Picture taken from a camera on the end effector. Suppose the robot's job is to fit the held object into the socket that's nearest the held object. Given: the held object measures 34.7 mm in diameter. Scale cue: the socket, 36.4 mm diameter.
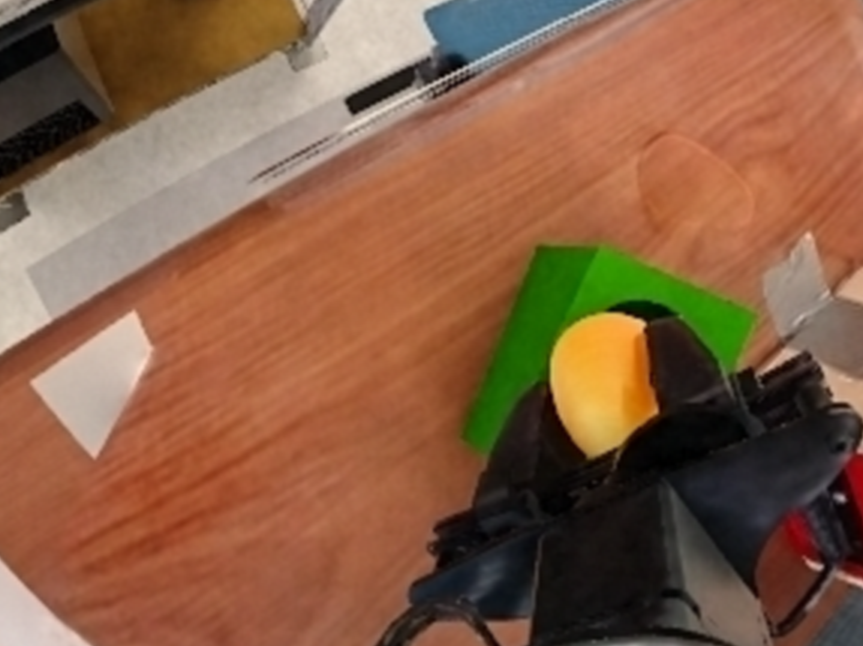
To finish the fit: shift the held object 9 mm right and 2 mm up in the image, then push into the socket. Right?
No. Tilt the held object's tail end 19 degrees up in the image, pivoting on its leading end. Then make that move, and guide it straight in.
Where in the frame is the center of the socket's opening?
(639, 357)
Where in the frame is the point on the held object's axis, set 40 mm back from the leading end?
(609, 435)
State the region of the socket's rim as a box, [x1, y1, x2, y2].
[580, 299, 698, 414]
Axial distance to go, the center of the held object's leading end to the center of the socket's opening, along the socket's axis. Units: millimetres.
Hard to tell when looking along the axis: about 0 to 14 mm. A side view would settle it.
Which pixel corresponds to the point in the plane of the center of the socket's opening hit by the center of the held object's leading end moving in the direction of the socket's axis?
(609, 363)
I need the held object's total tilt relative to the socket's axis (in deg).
19 degrees
